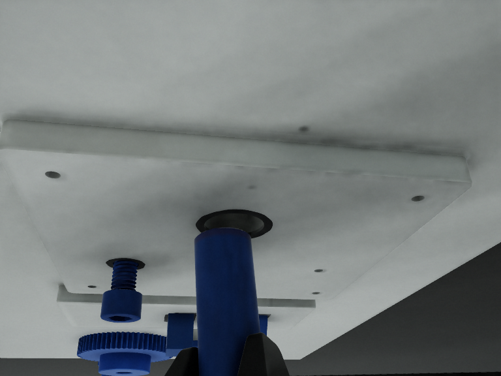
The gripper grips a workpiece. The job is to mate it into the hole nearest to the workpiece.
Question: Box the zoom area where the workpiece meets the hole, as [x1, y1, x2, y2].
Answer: [70, 106, 340, 376]
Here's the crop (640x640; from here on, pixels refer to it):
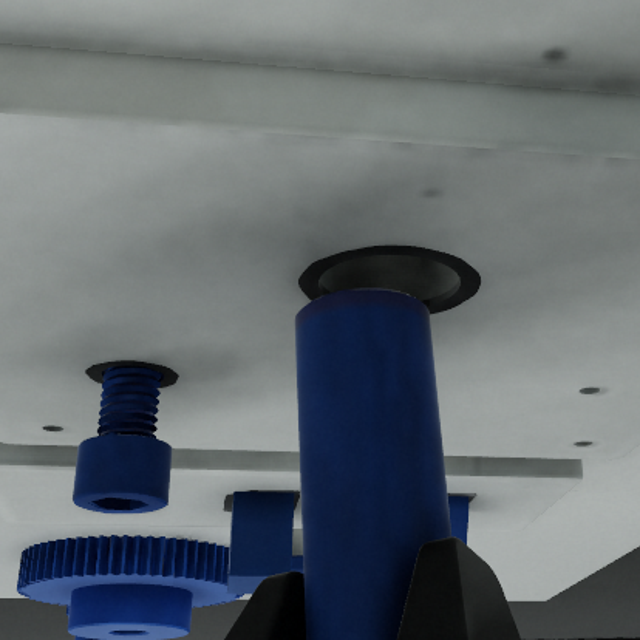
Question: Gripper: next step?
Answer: Tilt the workpiece's tail end 3° left and 3° away from the camera, pivoting on its leading end. Shift the workpiece 3 mm right. Then slide it straight in.
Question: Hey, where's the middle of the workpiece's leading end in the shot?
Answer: [362, 315]
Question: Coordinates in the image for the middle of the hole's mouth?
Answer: [389, 284]
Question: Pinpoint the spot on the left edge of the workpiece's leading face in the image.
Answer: [294, 319]
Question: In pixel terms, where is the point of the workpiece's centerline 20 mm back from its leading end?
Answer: [371, 480]
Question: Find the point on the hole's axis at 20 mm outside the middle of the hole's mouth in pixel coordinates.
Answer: [391, 447]
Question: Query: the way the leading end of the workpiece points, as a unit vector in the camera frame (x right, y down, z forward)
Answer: [-0.08, -0.86, 0.51]
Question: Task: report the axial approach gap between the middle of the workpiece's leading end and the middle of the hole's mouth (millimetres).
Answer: 4 mm
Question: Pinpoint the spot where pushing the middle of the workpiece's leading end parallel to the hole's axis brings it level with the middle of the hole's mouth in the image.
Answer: [362, 284]
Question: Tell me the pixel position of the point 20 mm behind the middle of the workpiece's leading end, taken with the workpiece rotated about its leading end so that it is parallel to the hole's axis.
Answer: [361, 483]
